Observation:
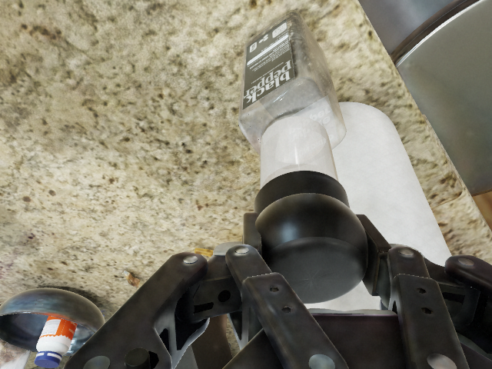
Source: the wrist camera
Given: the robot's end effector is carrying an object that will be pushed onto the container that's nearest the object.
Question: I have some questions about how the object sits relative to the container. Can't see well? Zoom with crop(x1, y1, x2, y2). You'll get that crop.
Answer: crop(190, 90, 390, 290)
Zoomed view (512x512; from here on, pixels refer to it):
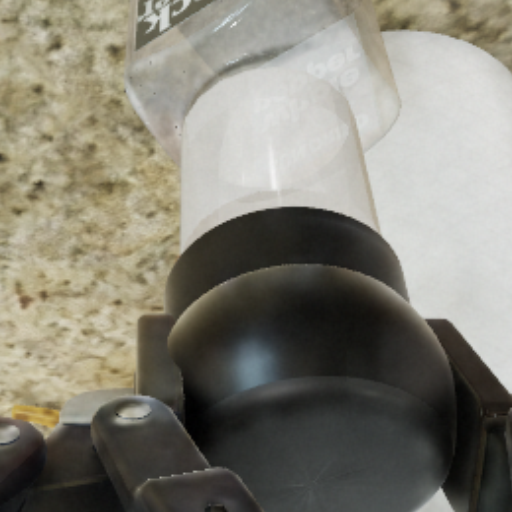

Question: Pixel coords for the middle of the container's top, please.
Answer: [281, 263]

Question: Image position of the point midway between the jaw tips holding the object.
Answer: [284, 355]

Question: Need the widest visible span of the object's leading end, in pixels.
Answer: 241 px

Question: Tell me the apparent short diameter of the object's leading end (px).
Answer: 169 px

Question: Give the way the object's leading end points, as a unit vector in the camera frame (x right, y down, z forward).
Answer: [0.01, -0.65, 0.76]

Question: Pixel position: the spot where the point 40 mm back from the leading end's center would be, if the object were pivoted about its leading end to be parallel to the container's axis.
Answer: [301, 476]

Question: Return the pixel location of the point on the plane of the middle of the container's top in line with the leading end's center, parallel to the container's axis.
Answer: [278, 262]

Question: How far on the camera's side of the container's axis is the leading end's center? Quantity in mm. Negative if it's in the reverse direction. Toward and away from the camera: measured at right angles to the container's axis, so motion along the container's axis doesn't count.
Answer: +0.3

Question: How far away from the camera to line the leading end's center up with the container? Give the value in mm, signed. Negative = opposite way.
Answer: +0.3

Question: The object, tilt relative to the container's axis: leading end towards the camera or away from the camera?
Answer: away

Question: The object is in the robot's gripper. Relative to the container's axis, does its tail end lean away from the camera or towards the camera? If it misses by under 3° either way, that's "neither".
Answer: towards

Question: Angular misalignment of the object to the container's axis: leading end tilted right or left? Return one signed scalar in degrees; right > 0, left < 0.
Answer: -2
